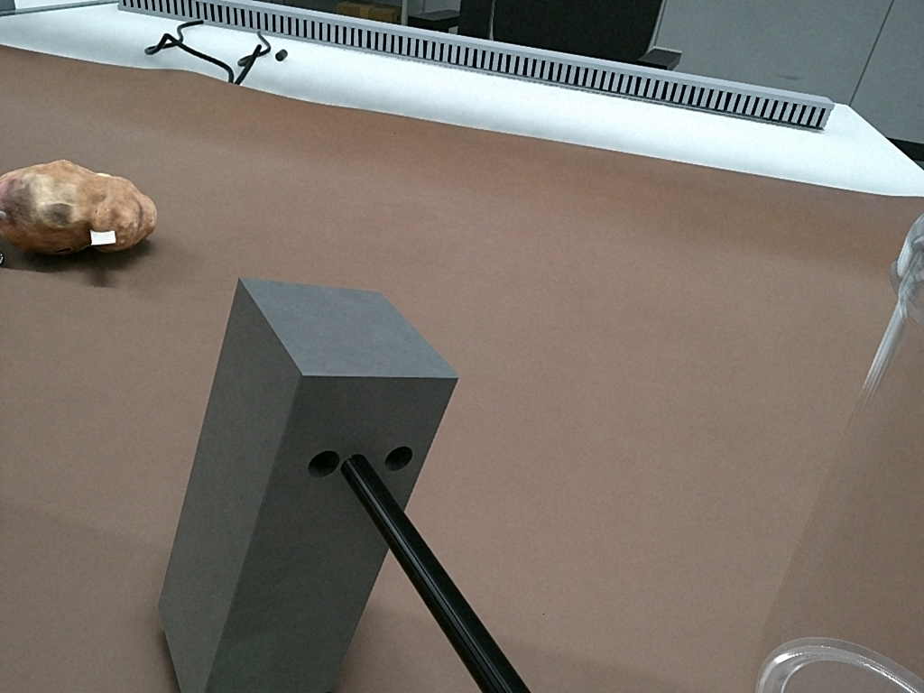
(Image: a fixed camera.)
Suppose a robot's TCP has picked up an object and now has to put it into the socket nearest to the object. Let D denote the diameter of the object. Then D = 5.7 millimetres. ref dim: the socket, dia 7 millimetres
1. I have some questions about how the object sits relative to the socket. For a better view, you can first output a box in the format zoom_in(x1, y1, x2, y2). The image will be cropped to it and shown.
zoom_in(220, 350, 420, 550)
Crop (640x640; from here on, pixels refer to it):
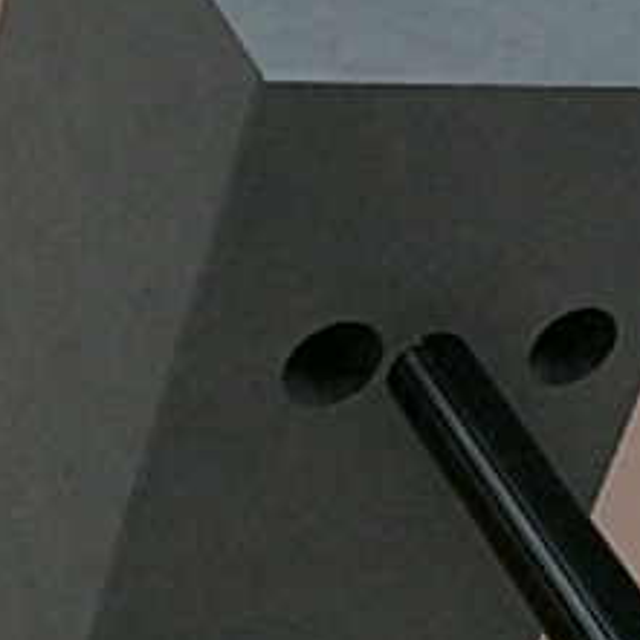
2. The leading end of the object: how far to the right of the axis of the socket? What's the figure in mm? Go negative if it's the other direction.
4.9
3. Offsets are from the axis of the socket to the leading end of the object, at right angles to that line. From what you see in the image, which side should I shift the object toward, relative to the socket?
The left
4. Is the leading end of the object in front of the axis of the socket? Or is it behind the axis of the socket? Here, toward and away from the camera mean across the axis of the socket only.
in front
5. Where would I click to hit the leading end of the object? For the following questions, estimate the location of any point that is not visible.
[429, 370]
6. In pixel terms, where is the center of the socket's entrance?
[333, 364]
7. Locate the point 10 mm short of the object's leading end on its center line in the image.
[496, 469]
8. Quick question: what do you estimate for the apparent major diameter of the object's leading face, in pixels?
93 px
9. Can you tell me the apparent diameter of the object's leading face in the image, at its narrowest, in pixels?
63 px
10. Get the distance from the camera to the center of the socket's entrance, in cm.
14.7 cm
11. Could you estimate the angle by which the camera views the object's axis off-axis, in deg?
46 degrees
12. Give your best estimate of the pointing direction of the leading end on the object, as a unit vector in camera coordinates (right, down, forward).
[-0.51, -0.47, 0.72]
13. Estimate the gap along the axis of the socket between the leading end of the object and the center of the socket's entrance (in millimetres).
6.0 mm
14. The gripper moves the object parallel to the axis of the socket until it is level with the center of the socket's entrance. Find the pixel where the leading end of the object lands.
[391, 311]
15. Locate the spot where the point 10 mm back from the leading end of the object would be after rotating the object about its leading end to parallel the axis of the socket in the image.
[497, 475]
